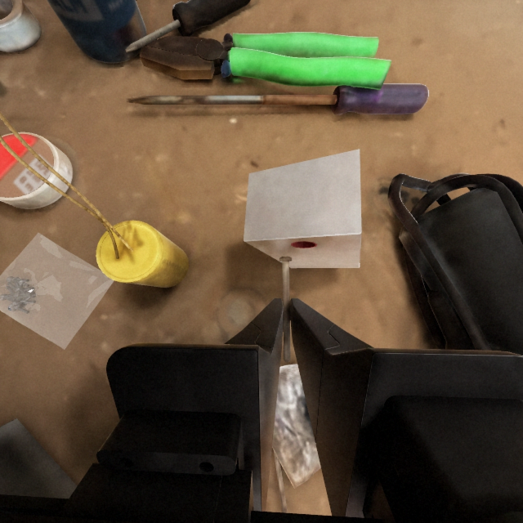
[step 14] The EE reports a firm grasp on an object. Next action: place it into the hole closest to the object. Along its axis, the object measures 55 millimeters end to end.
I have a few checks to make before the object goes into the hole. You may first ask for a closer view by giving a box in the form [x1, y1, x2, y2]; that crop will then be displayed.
[240, 220, 340, 320]
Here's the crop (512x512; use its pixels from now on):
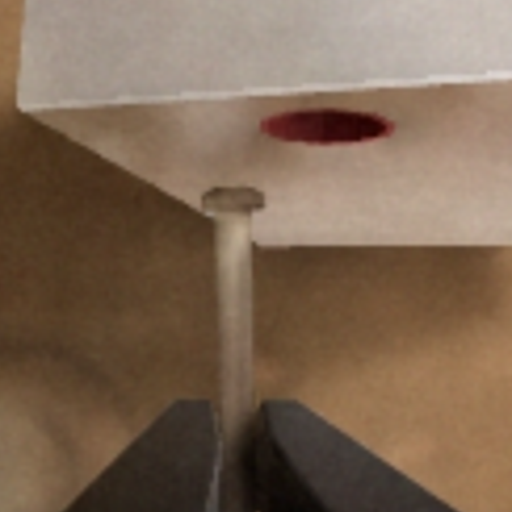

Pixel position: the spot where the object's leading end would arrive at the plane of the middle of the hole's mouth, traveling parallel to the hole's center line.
(235, 143)

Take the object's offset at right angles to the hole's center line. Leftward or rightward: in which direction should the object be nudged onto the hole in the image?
Rightward

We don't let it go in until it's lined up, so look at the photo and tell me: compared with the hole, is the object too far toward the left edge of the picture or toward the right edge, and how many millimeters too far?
Toward the left edge, 8.9 mm

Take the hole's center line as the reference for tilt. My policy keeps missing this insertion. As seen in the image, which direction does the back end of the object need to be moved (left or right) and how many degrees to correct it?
Left, 3 degrees

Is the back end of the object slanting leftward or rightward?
It slants rightward.

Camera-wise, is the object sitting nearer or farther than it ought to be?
farther

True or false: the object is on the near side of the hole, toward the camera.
False

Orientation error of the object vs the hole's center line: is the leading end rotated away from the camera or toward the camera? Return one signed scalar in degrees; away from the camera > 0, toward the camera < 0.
-11

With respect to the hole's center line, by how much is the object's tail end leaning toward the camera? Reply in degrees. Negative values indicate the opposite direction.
-11

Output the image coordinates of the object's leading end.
(233, 187)

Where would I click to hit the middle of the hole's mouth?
(326, 128)

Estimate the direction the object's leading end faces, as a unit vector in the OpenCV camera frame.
[-0.01, -1.00, 0.00]
